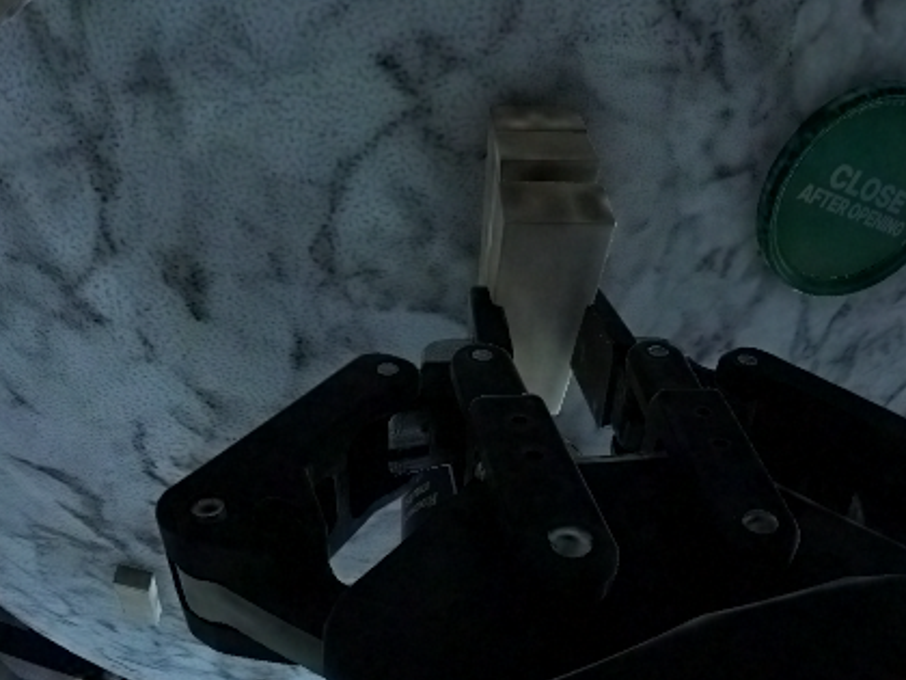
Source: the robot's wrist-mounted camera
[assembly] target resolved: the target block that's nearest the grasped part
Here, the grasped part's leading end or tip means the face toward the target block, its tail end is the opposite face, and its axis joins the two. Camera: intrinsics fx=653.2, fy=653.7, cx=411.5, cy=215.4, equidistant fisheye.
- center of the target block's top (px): (536, 279)
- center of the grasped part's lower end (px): (530, 293)
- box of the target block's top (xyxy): [480, 158, 602, 373]
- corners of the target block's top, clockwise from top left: (499, 158), (602, 158), (561, 371), (480, 373)
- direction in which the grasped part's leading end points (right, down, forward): [0.01, -0.64, 0.77]
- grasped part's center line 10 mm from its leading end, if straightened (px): (535, 319)
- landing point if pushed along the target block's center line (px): (527, 281)
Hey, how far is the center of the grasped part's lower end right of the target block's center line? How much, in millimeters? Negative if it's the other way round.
-2.3
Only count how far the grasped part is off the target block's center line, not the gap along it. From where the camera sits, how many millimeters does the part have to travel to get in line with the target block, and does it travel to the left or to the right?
2.3 mm, to the right
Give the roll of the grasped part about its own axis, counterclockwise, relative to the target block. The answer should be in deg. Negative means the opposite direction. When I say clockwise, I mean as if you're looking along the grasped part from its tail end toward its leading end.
-1
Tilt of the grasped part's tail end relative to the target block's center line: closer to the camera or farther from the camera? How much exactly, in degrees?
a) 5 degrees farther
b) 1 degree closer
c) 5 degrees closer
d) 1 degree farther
a
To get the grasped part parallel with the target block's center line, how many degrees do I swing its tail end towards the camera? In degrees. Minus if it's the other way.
5
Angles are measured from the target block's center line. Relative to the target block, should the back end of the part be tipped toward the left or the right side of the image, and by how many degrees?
Toward the right side, 2 degrees
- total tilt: 5 degrees
